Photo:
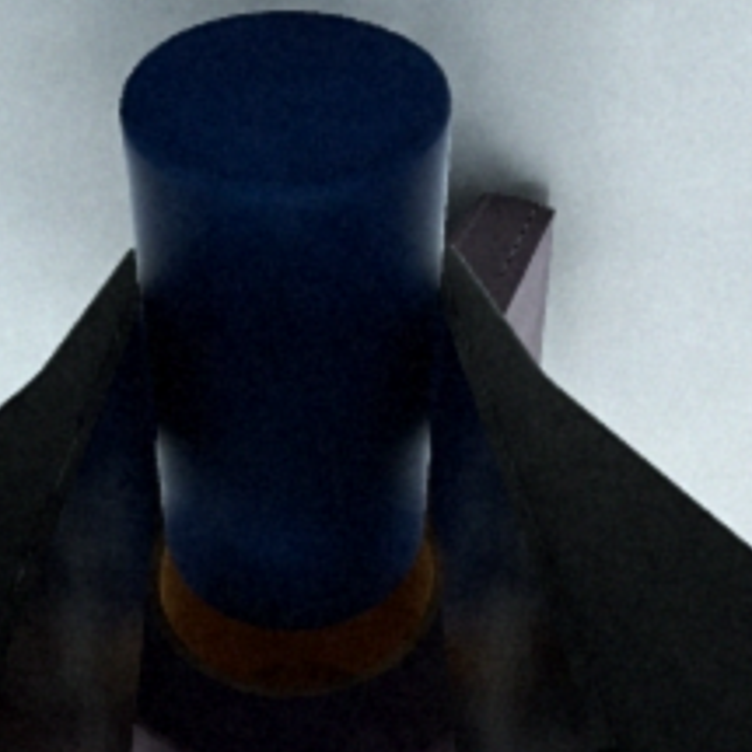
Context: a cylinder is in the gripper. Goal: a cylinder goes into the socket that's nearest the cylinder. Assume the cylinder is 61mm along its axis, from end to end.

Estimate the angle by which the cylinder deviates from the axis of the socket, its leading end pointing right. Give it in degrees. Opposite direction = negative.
-1

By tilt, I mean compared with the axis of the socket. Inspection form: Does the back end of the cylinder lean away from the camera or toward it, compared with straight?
The back end leans 4° toward the camera.

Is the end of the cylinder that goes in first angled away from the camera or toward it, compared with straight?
away

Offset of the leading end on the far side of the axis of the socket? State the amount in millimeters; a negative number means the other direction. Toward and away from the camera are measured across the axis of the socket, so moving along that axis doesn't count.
5

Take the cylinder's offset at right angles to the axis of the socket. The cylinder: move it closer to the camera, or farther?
Closer
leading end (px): (295, 526)
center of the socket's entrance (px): (297, 569)
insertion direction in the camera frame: [0.05, 0.83, 0.55]
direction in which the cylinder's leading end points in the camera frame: [0.03, 0.80, 0.60]
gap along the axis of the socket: 1 mm
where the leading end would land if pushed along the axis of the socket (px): (295, 532)
